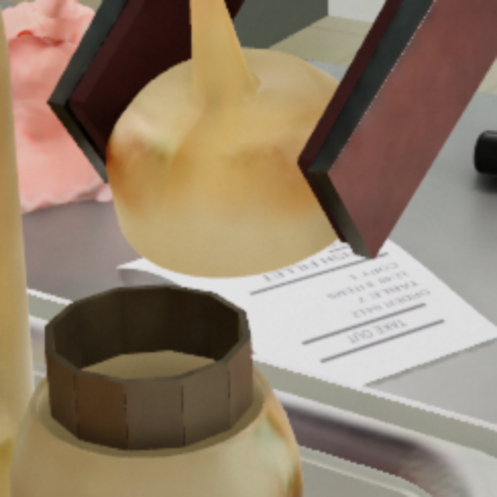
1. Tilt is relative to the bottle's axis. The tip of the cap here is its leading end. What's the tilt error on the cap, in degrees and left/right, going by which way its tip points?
8° right

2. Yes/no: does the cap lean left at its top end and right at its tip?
yes

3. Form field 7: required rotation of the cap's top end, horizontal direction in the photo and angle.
Right, 8°

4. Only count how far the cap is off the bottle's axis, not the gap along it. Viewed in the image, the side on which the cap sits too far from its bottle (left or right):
Right

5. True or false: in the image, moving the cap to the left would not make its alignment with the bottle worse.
True

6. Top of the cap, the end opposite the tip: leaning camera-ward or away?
Camera-ward

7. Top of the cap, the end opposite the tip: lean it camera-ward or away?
Away

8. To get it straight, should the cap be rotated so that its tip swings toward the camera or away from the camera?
Toward the camera
